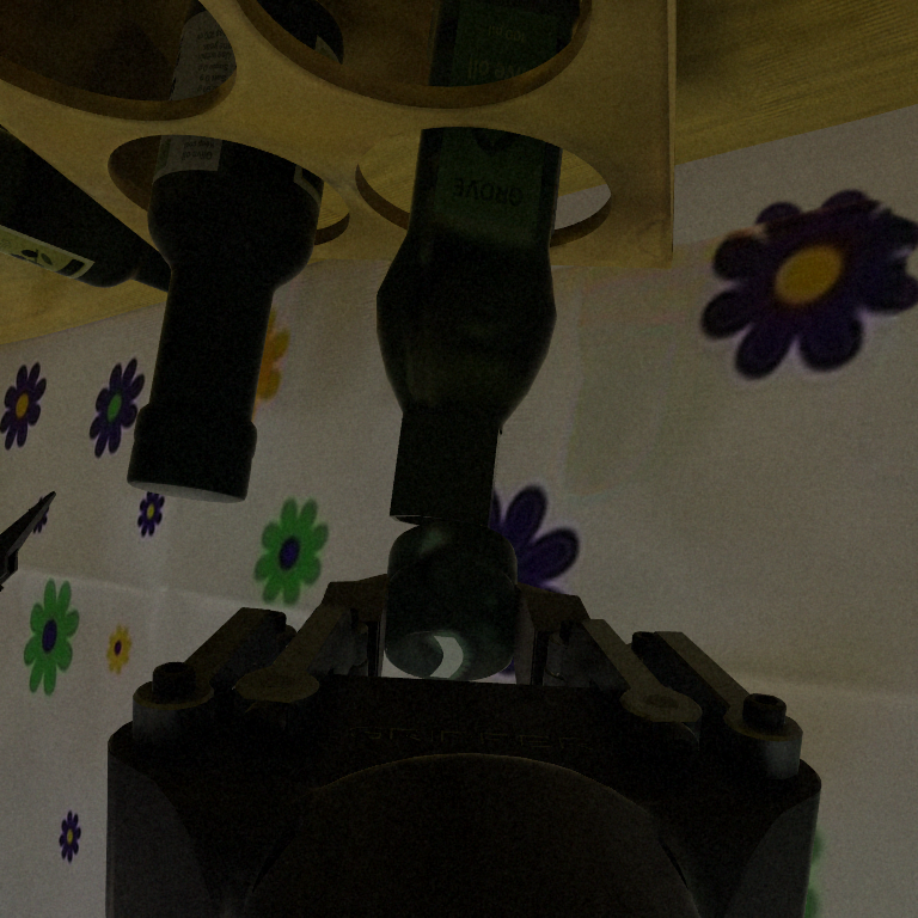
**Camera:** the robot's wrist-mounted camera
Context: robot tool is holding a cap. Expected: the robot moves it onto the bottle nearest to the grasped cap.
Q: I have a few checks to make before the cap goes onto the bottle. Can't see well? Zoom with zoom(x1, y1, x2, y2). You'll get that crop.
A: zoom(340, 480, 590, 730)
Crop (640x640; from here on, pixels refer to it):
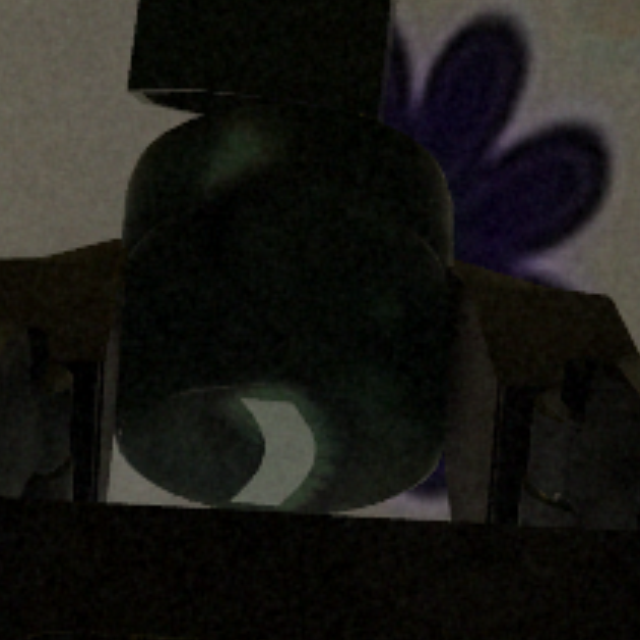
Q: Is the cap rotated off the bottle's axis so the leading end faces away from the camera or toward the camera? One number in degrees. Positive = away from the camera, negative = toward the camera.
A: 26
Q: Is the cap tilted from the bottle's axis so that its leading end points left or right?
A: left
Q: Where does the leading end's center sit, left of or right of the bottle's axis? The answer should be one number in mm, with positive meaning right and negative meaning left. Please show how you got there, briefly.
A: Leading end at (289, 181), bottle at (257, 110)
Gap along the axis ≈ 6.6 mm
Pushed straight on, it lands at (297, 115)
Its miss has a component of 40.4 px right
Scale that way ≈ 10.13 px/mm
Offset = 40.4 / 10.13 = 4.0 mm
So: 4.0
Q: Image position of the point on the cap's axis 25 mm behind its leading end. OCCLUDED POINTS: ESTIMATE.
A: (280, 417)
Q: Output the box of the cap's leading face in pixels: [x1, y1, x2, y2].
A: [131, 94, 448, 259]
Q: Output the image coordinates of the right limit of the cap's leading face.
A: (447, 192)
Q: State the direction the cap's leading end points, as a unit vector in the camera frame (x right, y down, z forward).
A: [0.03, -0.80, 0.60]
